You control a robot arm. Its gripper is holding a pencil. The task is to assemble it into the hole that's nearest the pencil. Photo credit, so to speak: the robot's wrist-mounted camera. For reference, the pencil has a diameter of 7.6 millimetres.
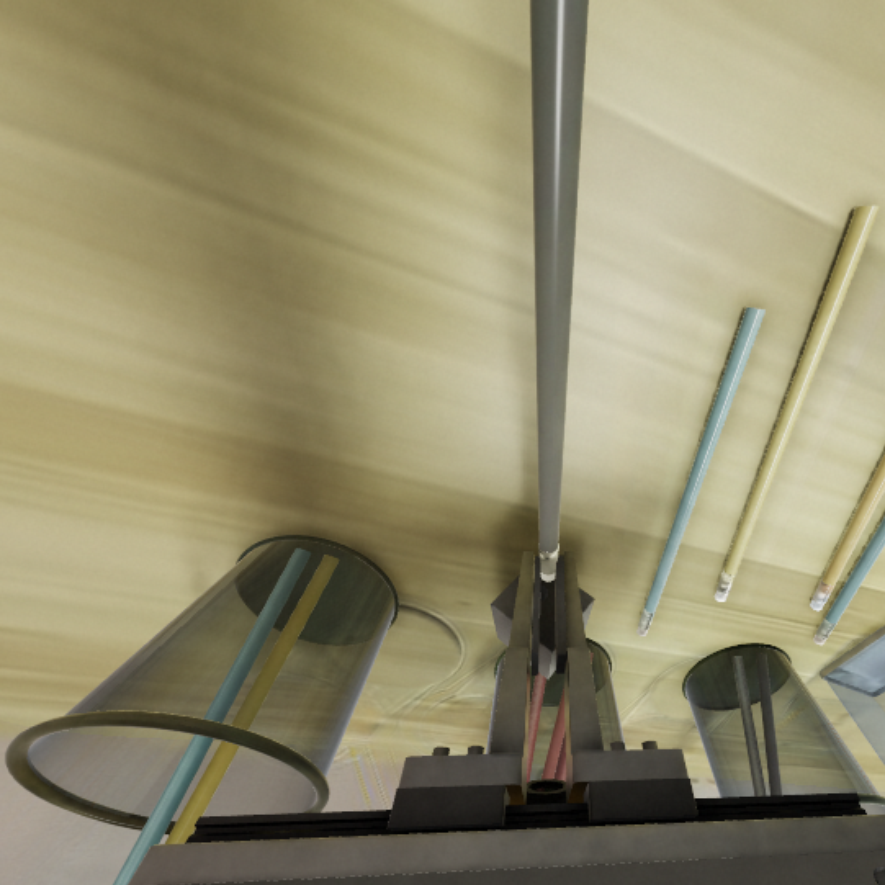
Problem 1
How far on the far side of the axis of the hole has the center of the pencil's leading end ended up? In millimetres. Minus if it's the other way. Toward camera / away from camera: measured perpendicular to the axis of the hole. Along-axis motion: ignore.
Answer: -0.8
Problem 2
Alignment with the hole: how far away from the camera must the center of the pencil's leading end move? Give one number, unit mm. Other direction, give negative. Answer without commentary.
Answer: +0.8
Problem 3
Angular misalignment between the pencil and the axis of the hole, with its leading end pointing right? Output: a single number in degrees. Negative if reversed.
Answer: +2
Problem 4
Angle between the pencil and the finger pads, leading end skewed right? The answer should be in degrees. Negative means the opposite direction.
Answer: 0
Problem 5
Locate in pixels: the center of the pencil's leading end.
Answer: (548, 575)
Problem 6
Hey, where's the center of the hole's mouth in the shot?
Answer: (539, 592)
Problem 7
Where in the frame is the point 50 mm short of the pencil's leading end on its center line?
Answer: (549, 495)
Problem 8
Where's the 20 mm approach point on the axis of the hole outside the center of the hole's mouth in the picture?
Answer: (540, 571)
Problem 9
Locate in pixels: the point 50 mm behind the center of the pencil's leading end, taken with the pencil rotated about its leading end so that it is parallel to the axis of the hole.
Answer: (554, 497)
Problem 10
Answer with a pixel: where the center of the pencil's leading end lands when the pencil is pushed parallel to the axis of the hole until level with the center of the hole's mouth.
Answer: (546, 594)
